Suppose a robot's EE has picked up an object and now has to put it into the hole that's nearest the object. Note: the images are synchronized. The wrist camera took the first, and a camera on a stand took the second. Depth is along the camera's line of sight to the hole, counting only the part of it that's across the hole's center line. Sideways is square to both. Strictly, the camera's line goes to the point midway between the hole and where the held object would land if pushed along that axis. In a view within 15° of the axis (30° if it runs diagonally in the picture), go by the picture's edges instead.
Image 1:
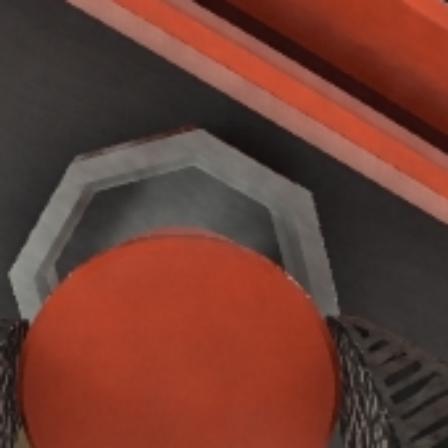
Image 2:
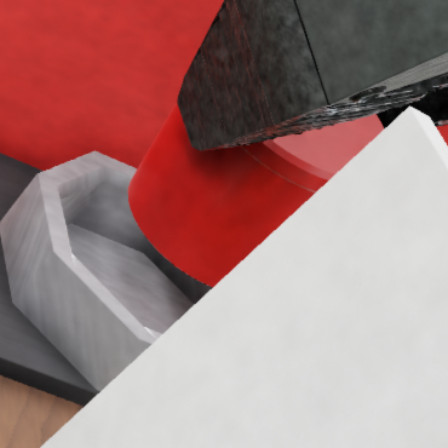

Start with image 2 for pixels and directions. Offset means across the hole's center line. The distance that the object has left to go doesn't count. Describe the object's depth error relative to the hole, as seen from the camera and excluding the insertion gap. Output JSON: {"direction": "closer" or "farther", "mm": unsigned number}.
{"direction": "closer", "mm": 1.0}
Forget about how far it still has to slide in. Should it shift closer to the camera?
No
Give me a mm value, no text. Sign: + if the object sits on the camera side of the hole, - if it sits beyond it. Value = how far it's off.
1.0
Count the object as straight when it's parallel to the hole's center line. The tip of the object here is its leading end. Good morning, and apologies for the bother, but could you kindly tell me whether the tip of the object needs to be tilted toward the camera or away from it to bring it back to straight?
Toward
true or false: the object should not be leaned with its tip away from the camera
true
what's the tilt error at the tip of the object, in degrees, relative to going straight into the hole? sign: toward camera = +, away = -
-3°
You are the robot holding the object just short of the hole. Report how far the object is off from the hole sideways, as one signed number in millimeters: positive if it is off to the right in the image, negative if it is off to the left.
+1.7 mm
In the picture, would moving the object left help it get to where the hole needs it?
Yes
